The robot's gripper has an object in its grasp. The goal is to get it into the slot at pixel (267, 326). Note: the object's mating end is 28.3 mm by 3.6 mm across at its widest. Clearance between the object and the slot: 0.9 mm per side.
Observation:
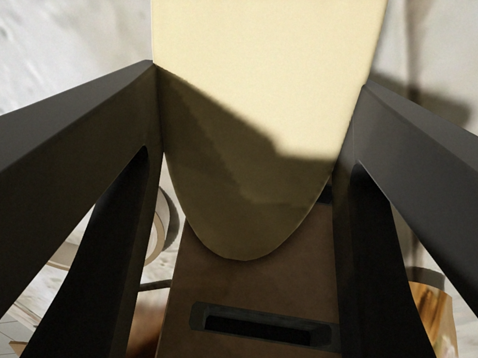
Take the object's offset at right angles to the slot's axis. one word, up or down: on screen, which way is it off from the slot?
up
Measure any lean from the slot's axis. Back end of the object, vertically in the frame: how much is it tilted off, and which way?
21°, up
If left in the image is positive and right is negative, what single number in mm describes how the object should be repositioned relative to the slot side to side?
-7.7 mm
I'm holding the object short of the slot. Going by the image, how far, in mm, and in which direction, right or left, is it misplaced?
7.7 mm, left
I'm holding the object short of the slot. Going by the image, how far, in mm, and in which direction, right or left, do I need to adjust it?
7.7 mm, right
